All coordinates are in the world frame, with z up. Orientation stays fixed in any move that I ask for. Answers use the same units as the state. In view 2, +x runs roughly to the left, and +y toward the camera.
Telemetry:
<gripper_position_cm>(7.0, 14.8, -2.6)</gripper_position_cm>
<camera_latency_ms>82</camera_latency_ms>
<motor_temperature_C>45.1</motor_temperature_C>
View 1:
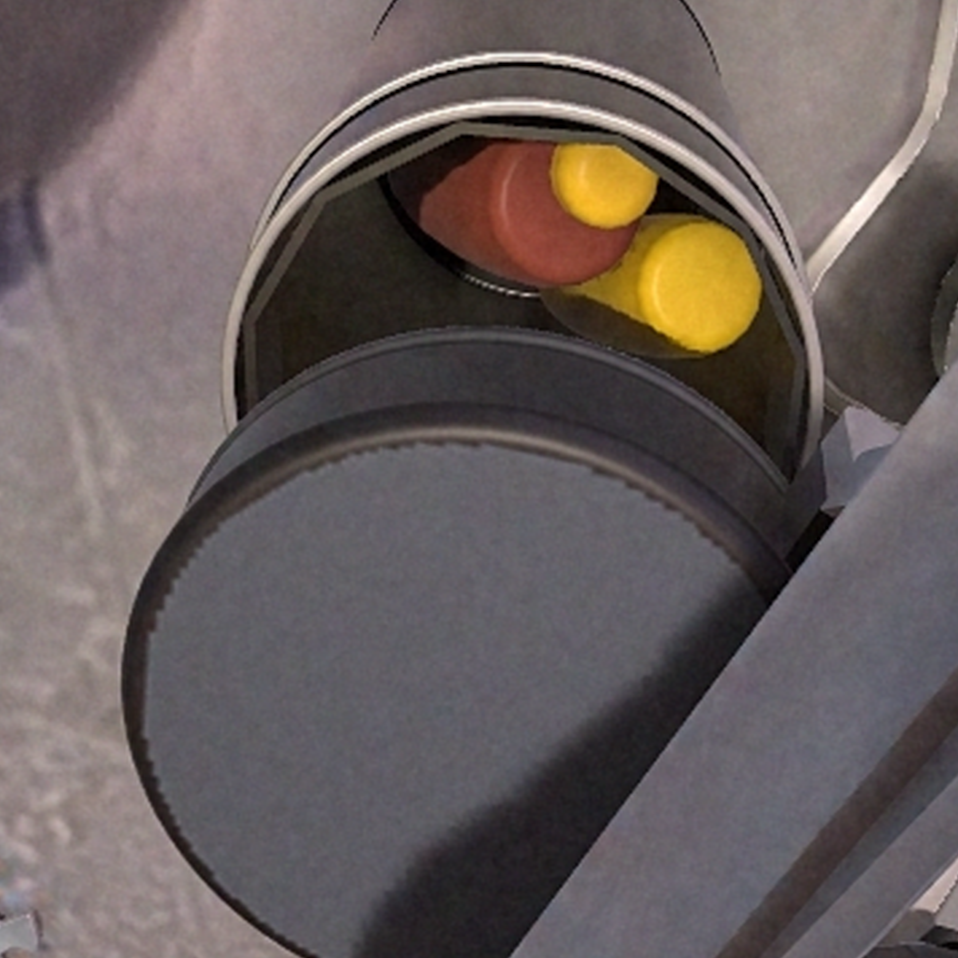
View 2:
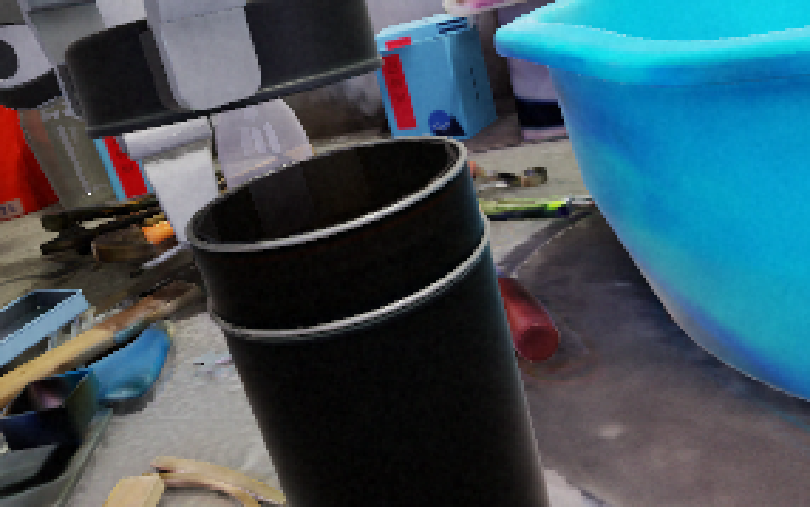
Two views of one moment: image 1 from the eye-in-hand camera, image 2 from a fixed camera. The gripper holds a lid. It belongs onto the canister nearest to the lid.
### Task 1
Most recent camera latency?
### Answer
82 ms
